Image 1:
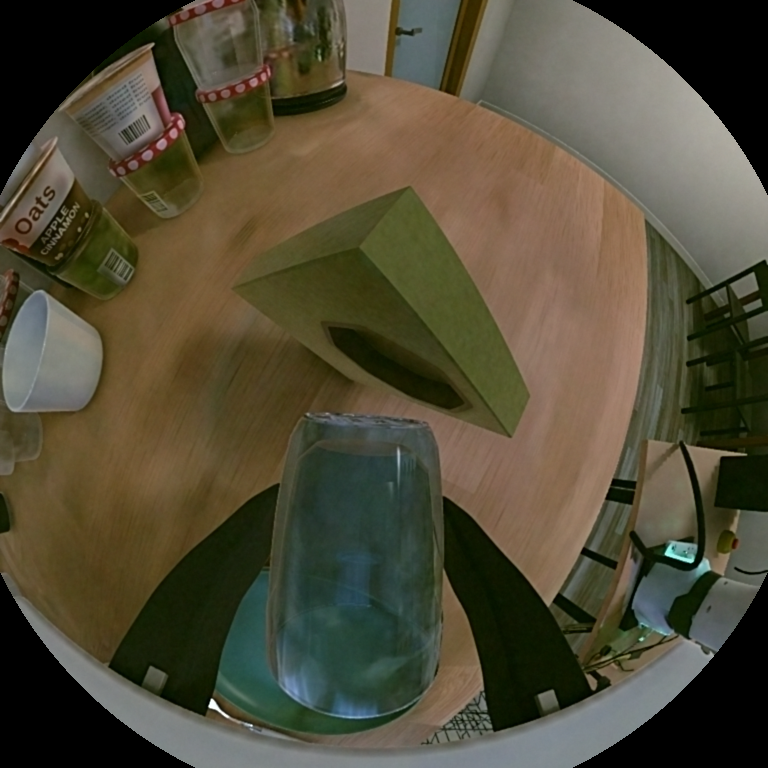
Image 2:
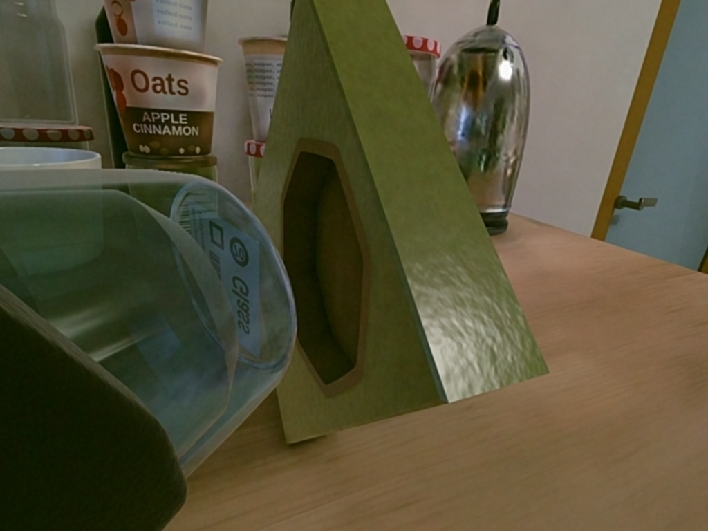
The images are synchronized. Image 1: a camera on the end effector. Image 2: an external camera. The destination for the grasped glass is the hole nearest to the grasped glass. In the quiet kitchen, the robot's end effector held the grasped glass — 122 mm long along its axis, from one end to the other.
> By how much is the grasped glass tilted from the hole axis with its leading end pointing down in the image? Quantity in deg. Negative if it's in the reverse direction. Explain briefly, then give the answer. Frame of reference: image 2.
Leading end at (229, 278)
30 mm back along its center line: (89, 339)
If it were straight, that would be at (76, 293)
The difference has a component of 44.2 px down in the image
At about 5.16 px/mm, that's 44.2 / 5.16 = 8.6 mm
Its tail end leans asin(8.6 / 30) = 17° that way, so its leading end points up in the image
=> -17

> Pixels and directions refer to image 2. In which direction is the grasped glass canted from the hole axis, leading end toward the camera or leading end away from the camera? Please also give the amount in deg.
away, 22 deg
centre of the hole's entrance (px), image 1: (393, 371)
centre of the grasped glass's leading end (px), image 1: (365, 417)
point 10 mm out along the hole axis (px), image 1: (380, 393)
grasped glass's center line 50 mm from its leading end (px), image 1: (358, 538)
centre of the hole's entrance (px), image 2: (312, 267)
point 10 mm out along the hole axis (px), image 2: (274, 271)
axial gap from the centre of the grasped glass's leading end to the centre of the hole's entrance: 20.6 mm
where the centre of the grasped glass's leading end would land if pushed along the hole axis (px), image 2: (312, 269)
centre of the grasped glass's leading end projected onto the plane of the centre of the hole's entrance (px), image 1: (392, 371)

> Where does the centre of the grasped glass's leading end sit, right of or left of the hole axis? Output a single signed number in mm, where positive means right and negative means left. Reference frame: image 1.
-0.4
